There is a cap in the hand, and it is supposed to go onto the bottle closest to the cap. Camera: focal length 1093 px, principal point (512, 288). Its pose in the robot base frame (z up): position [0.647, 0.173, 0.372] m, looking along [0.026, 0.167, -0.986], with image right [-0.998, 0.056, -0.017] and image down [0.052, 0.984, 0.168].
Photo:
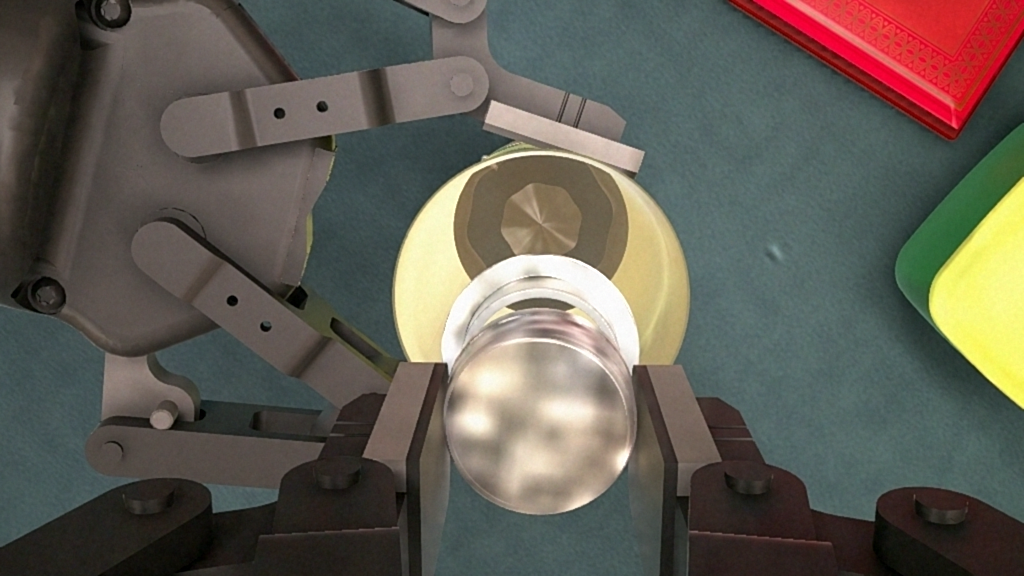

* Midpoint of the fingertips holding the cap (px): (539, 443)

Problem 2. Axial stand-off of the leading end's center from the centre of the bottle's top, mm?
Unclear when looking along the axis: about 1 to 18 mm. A look from the side would help.

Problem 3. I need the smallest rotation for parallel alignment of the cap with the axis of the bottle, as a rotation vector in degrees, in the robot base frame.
[2, -1, 0]

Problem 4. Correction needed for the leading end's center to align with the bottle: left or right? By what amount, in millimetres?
Right, 0.1 mm

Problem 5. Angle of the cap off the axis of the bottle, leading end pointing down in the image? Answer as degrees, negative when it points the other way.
-2
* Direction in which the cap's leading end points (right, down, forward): [0.03, -0.21, 0.98]

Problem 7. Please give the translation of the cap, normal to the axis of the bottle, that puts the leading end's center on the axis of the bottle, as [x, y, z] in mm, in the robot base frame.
[-0.3, -3.8, 0.0]

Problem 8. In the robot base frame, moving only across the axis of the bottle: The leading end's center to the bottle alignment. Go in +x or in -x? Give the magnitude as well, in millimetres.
-x, 0.3 mm

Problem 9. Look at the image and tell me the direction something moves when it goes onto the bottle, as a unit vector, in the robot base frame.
[0.00, 0.00, -1.00]
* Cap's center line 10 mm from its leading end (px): (539, 420)
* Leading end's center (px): (540, 398)
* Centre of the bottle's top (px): (540, 368)

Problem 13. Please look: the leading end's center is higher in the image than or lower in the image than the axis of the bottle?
Lower

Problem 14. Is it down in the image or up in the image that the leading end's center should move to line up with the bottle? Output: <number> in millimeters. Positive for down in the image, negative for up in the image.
-3.8
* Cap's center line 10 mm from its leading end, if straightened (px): (540, 417)
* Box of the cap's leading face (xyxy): [446, 307, 634, 487]
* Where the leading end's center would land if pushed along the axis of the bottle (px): (539, 392)
